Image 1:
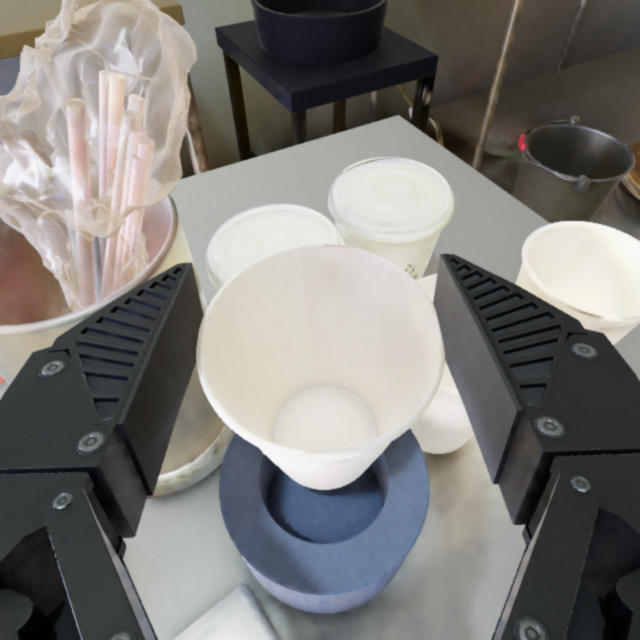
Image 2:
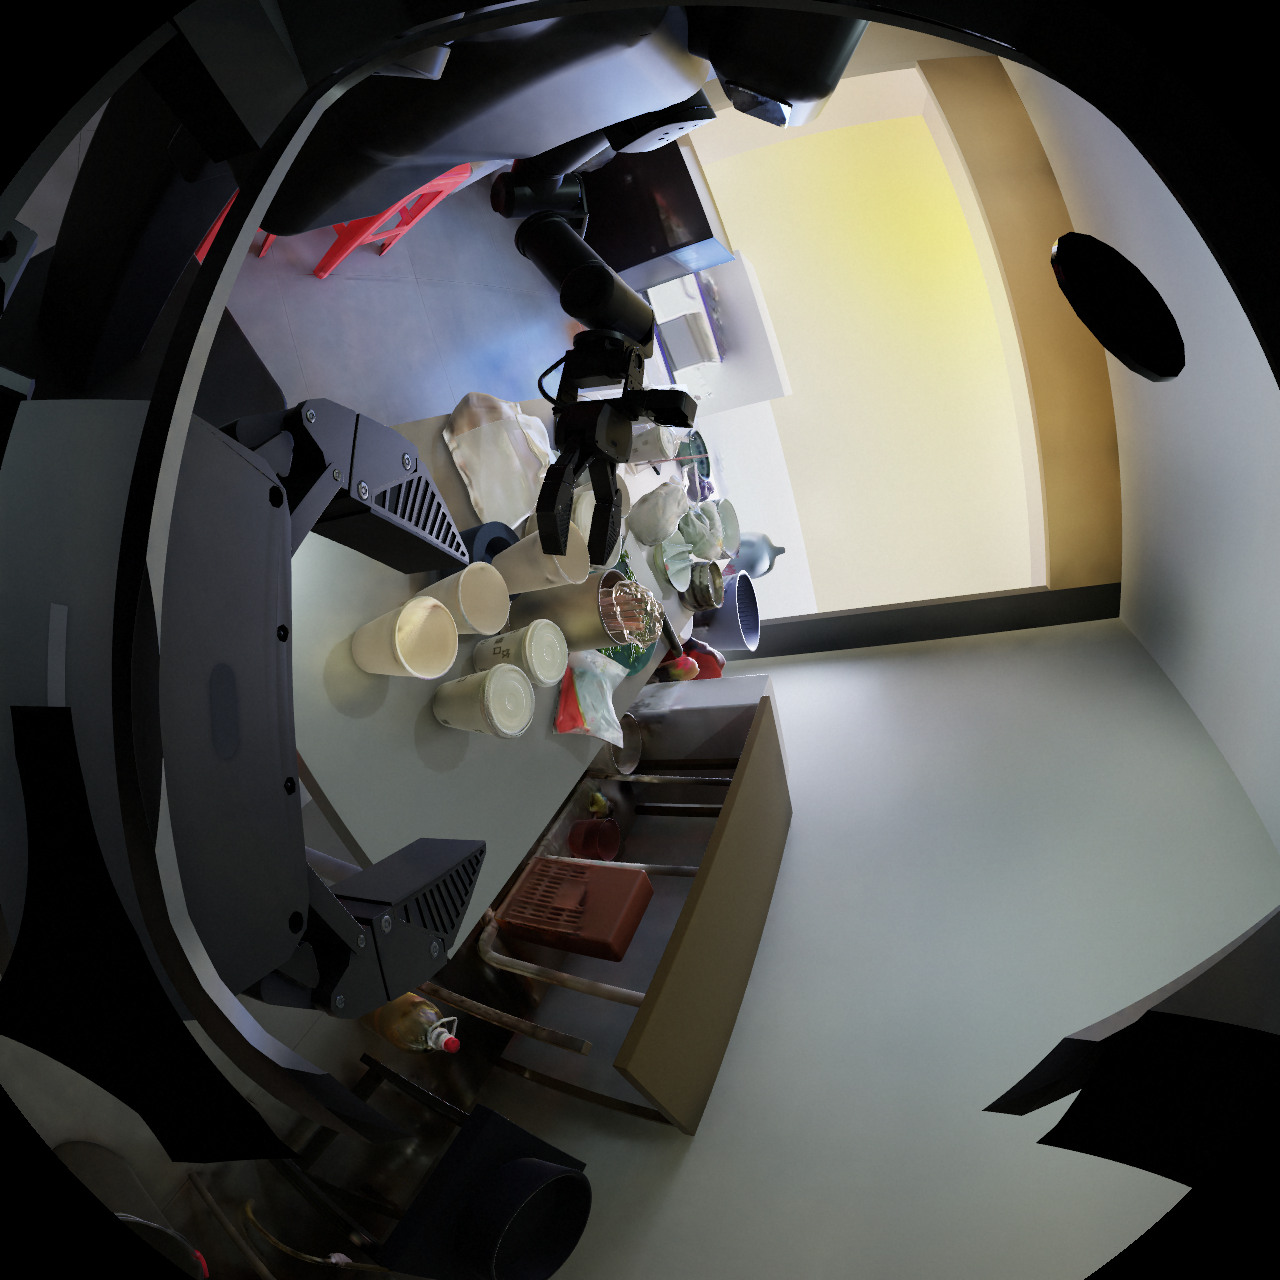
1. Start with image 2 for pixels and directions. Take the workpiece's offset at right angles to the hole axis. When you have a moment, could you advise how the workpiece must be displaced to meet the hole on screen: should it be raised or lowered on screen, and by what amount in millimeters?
Raised, 16.5 mm
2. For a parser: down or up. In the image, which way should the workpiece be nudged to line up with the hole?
up
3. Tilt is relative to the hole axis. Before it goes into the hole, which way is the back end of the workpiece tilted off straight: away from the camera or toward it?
The back end is tilted 2° away from the camera.
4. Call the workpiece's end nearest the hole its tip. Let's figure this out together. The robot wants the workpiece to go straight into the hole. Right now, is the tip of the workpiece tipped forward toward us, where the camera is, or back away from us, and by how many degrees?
Forward toward us, 2 degrees.
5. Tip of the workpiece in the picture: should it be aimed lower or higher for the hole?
higher
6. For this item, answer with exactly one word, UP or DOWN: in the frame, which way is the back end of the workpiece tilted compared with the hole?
UP
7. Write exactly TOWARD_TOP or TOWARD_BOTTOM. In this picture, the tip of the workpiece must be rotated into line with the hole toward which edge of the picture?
TOWARD_TOP
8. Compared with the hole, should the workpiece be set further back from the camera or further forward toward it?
Further back
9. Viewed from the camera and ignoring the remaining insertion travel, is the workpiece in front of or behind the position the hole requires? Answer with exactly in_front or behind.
in_front
